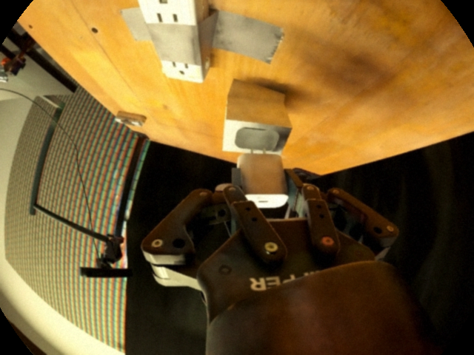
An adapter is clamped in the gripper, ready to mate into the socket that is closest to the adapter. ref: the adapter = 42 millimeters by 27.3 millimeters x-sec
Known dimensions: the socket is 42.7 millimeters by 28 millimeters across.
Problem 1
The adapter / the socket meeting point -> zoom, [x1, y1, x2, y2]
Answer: [200, 110, 310, 220]
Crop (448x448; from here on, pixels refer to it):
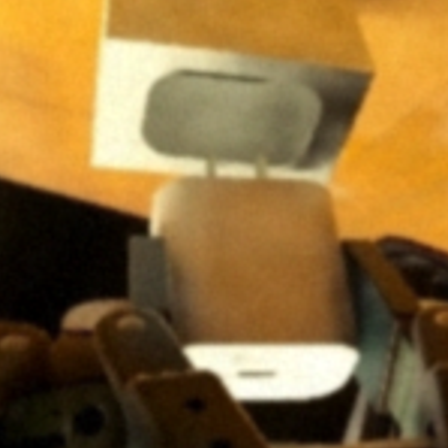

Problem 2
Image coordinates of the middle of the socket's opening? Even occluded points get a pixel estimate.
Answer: (231,121)

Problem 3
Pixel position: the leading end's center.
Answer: (234,159)

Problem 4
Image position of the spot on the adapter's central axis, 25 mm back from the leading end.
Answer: (243,243)

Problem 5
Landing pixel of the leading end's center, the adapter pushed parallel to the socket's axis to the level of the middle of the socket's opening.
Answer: (233,148)

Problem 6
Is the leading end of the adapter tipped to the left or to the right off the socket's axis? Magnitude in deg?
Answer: 0°

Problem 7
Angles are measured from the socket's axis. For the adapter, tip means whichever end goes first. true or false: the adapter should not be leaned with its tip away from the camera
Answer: false

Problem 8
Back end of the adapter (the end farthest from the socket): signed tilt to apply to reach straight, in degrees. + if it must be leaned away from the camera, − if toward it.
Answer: -5°

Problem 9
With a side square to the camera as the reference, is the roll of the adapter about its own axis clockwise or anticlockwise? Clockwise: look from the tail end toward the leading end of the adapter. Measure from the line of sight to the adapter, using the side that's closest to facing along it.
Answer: clockwise

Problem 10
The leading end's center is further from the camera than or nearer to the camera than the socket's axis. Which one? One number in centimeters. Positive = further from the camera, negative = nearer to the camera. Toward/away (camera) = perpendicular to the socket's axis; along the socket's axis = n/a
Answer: 0.92
